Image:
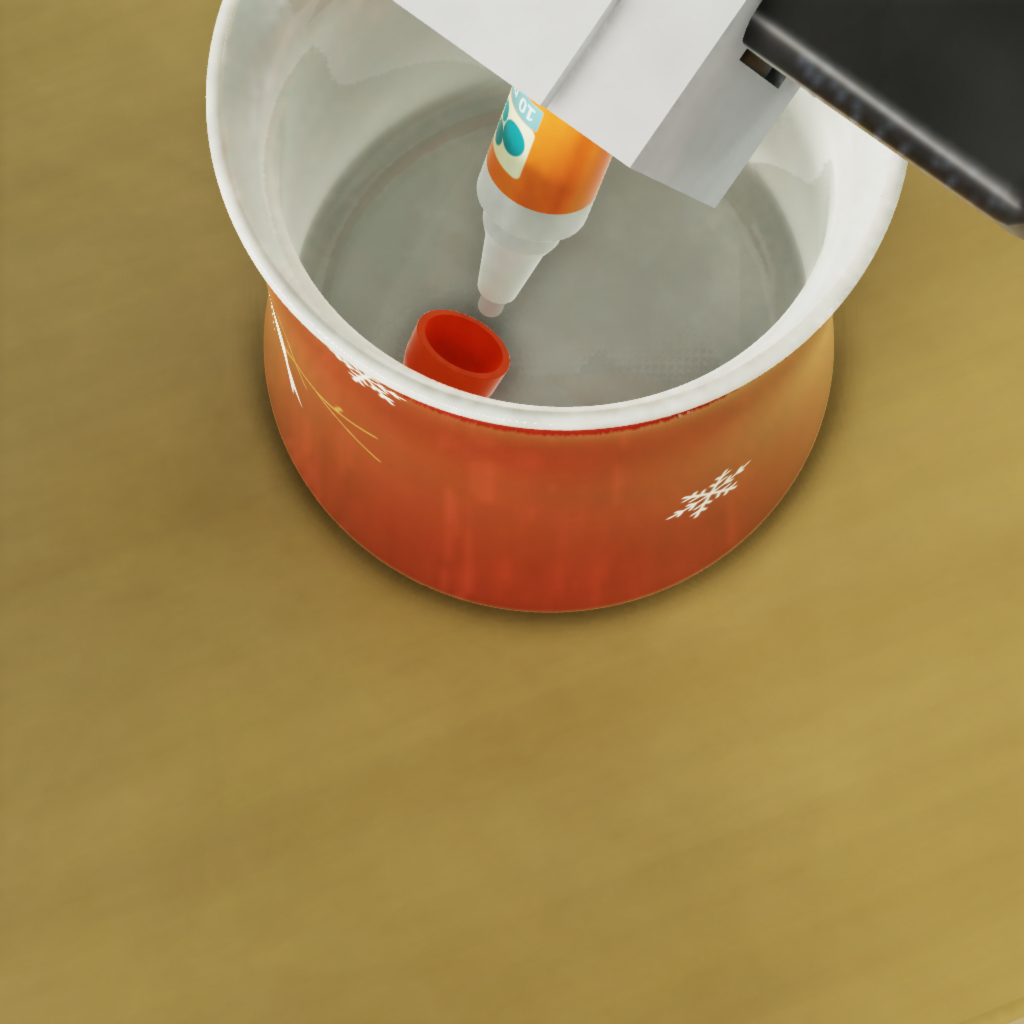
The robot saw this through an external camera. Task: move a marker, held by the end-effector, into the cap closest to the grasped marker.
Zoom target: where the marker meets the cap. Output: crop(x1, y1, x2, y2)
crop(360, 150, 600, 390)
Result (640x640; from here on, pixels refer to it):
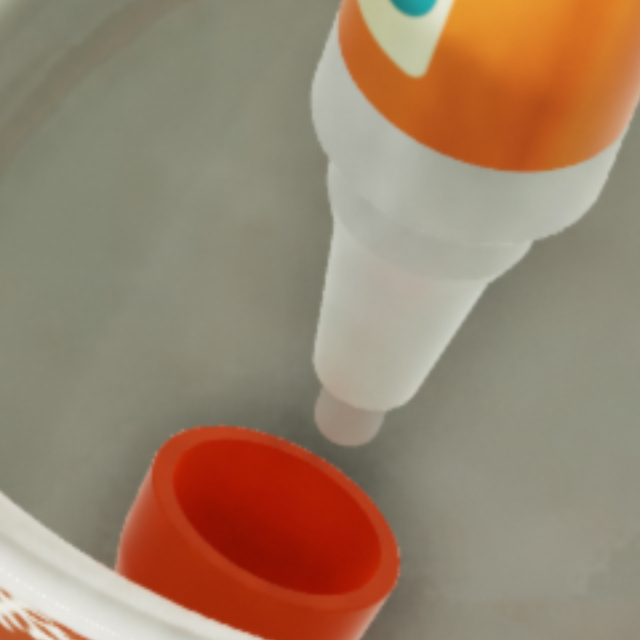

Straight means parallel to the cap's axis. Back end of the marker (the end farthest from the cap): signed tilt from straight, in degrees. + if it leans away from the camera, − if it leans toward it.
-14°

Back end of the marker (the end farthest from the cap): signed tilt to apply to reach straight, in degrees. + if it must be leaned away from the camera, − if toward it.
14°

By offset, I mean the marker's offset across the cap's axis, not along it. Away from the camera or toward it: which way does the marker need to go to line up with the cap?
toward

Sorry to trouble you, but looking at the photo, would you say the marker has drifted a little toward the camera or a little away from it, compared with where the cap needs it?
away

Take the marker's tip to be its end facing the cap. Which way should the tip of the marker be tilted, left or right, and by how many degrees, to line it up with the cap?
Left, 6 degrees

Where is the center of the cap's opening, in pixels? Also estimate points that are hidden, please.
(277, 516)

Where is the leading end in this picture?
(342, 429)

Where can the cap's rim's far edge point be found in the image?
(307, 463)

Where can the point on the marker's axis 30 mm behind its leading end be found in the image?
(485, 61)

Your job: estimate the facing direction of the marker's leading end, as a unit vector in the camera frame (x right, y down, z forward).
[-0.26, 0.60, 0.76]

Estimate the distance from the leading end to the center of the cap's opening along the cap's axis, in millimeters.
5.0 mm

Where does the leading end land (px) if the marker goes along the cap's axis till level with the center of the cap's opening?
(305, 495)

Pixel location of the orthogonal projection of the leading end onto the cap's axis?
(314, 450)
